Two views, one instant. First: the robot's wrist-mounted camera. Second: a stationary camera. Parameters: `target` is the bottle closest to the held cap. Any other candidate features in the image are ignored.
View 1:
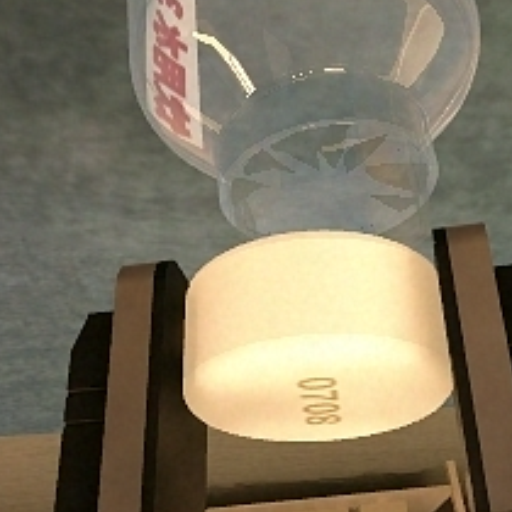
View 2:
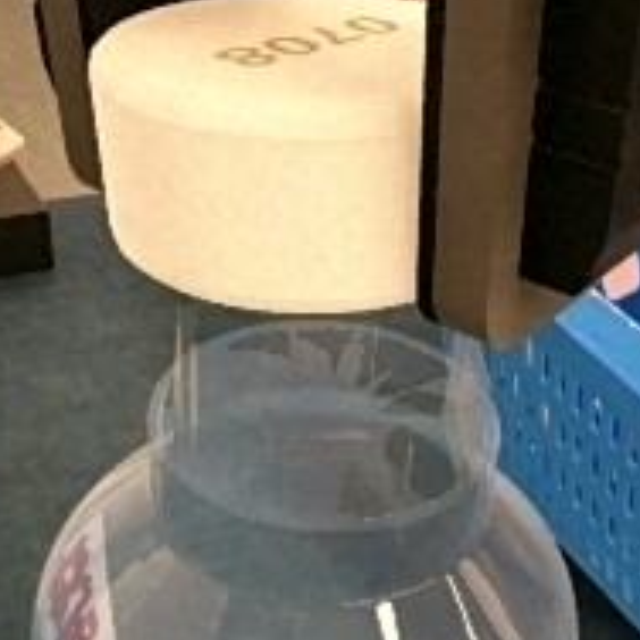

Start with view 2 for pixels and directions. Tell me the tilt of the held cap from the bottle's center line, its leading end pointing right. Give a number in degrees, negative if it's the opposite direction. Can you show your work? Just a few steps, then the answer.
Leading end at (317, 224)
10 mm back along its center line: (314, 116)
If it were straight, that would be at (323, 119)
The difference has a component of 9.4 px left
At about 11.76 px/mm, that's 9.4 / 11.76 = 0.8 mm
Its rear end leans asin(0.8 / 10) = 5° that way, so its leading end points right
So: +5
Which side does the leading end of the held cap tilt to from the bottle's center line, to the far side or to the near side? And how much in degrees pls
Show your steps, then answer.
If it were straight, the held cap would be seen about 63° from end-on
It's seen about 65° from end-on
Its rear end leans 65 - 63 = 2° to the far side, so its leading end points to the near side
So: Near side, 2°
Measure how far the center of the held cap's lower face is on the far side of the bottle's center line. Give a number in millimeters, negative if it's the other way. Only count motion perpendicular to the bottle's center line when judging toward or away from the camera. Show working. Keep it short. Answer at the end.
View 2: leading end at (317, 224), bottle at (333, 346)
View 1: leading end at (314, 290), bottle at (337, 232)
Let g be the gap along the axis, d the offset away from view 2's camera, and s the offset to the right in view 2
s ≈ -2.2 mm
In view 2 it looks 10.9 mm out along the axis: 0.84 g + 0.55 d + 0.01 s = 10.9
In view 1 it looks 7.6 mm out along the axis: 0.85 g - 0.39 d - 0.35 s = 7.6
Solving: g = 10.1 mm, d = 4.5 mm
So: +4.5
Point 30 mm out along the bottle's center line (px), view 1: (370, 423)
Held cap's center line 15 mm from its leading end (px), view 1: (319, 391)
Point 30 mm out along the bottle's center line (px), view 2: (356, 22)
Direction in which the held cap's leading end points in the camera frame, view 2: [-0.04, 0.83, 0.56]
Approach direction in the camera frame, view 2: [-0.12, 0.80, 0.58]
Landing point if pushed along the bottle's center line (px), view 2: (311, 318)
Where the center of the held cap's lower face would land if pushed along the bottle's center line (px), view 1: (305, 230)
